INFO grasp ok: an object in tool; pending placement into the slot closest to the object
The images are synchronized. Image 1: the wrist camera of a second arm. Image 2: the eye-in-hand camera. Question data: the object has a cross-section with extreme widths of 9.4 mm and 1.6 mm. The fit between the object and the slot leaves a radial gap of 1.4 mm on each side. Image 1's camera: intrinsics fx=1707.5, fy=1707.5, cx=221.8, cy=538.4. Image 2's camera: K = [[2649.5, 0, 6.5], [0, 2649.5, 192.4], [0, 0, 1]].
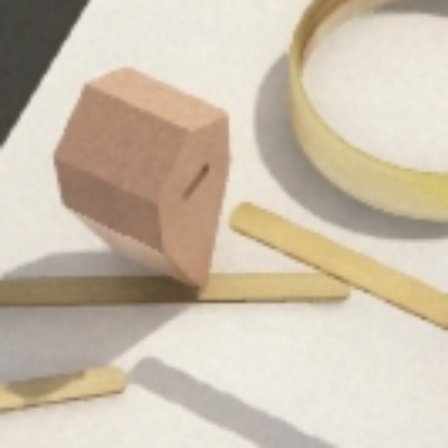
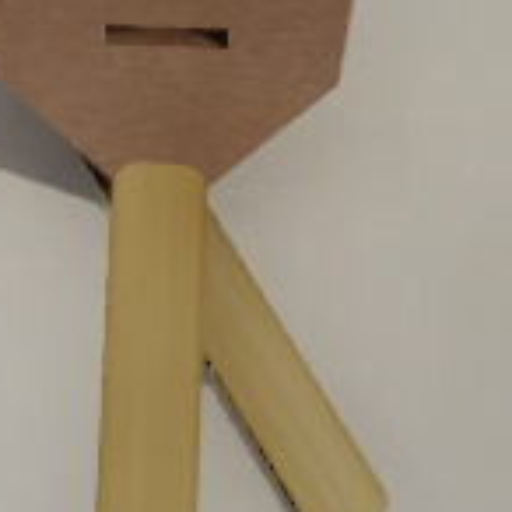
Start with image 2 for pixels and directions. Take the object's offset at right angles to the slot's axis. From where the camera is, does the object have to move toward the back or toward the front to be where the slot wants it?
front
